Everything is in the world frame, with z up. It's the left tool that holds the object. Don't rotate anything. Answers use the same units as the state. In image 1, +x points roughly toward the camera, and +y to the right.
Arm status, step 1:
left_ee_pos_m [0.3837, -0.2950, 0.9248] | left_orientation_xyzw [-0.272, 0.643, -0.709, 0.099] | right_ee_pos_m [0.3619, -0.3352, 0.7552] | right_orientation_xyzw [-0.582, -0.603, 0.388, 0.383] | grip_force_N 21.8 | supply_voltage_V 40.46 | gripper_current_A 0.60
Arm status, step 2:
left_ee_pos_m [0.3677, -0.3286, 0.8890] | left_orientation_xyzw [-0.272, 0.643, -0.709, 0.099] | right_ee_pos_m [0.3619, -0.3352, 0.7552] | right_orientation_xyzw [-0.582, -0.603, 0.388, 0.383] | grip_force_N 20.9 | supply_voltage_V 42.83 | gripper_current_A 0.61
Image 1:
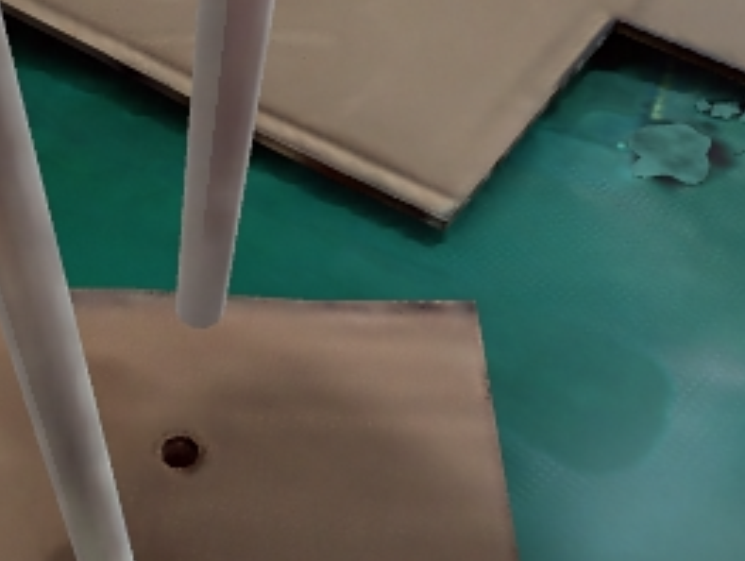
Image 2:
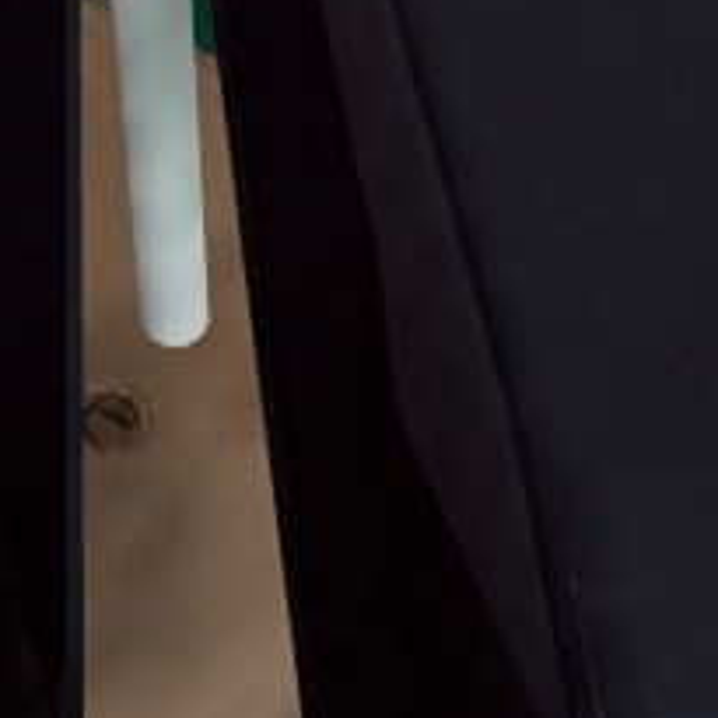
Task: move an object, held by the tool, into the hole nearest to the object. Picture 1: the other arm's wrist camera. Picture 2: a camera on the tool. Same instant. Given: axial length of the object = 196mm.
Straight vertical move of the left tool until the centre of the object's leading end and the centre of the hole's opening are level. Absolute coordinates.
[0.3677, -0.3286, 0.8661]
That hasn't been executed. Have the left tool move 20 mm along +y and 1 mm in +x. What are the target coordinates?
[0.3687, -0.3086, 0.8890]
